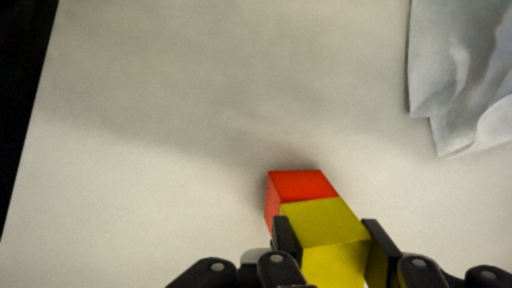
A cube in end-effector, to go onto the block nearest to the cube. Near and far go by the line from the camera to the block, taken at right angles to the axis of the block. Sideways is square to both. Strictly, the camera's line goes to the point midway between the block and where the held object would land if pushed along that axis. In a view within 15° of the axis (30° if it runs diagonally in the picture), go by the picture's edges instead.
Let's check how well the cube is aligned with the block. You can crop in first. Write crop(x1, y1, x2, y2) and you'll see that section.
crop(230, 158, 360, 288)
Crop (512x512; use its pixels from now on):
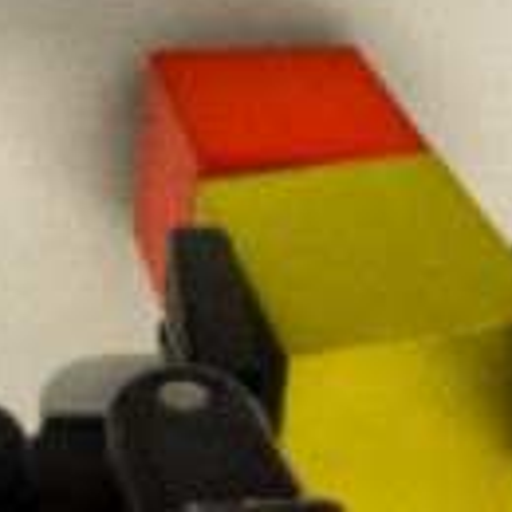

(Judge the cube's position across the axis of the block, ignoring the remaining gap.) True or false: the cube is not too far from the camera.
True

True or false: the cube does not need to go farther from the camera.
False

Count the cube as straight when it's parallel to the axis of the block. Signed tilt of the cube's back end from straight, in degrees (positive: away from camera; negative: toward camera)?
+4°

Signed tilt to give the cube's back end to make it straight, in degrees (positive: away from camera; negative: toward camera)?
-4°

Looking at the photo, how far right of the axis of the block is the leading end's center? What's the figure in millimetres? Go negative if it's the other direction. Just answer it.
0

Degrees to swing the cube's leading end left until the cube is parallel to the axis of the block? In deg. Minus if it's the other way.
-1
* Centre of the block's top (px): [310, 265]
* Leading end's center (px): [308, 270]
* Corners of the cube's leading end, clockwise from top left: [195, 179], [437, 148], [409, 352], [183, 387]
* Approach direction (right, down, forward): [-0.20, -0.39, 0.90]
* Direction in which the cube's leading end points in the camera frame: [-0.24, -0.43, 0.87]
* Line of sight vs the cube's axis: 44°
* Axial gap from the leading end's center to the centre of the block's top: 4 mm
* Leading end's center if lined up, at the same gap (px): [320, 284]
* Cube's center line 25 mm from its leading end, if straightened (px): [385, 411]
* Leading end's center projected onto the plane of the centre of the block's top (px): [298, 252]
